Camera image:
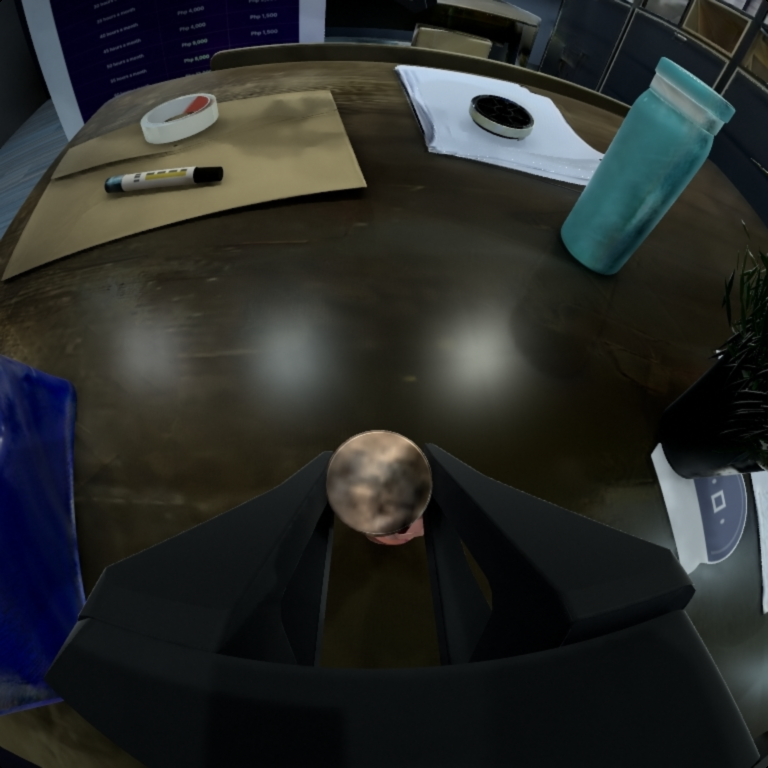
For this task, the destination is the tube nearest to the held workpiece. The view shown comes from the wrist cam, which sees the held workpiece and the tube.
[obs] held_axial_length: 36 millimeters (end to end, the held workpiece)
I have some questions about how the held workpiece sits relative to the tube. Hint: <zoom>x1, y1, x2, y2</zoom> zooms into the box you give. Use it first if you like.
<zoom>300, 370, 530, 600</zoom>
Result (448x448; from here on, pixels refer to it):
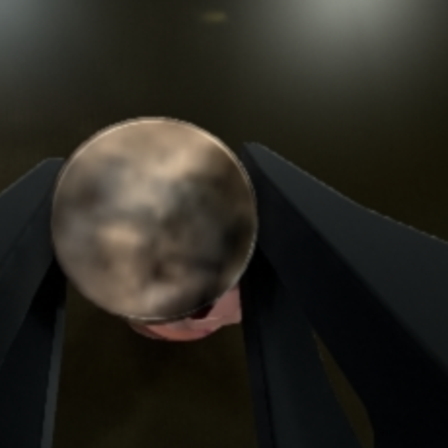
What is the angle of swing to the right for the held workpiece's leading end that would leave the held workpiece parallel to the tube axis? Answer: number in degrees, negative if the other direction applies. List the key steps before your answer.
Leading end at [152, 250]
30 mm back along its center line: [153, 223]
If it were straight, that would be at [173, 224]
The difference has a component of 20.3 px to the left
At about 7.7 px/mm, that's 20.3 / 7.7 = 2.6 mm
Its back end leans asin(2.6 / 30) = 5° that way, so its leading end points to the right
So: -5
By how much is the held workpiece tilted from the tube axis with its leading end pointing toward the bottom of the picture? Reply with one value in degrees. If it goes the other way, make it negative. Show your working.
Leading end at [152, 250]
30 mm back along its center line: [153, 223]
If it were straight, that would be at [173, 224]
The difference has a component of 0.9 px toward the top of the picture
At about 7.56 px/mm, that's 0.9 / 7.56 = 0.1 mm
Its back end leans asin(0.1 / 30) = 0° that way
So: 0
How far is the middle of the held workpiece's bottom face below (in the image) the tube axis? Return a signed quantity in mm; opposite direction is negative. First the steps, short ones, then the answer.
Leading end at [152, 250], tube at [207, 272]
Gap along the axis ≈ 3.9 mm
Pushed straight on, it lands at [150, 252]
Its miss has a component of 19.7 px toward the top of the picture
Scale that way ≈ 5.61 px/mm
Offset = 19.7 / 5.61 = 3.5 mm
So: -3.5
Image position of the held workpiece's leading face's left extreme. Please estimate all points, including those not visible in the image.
[75, 248]
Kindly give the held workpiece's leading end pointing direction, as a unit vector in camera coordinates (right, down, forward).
[-0.02, 0.41, 0.91]
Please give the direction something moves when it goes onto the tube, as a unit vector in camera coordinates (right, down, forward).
[-0.11, 0.40, 0.91]
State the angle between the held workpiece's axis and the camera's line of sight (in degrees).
7°
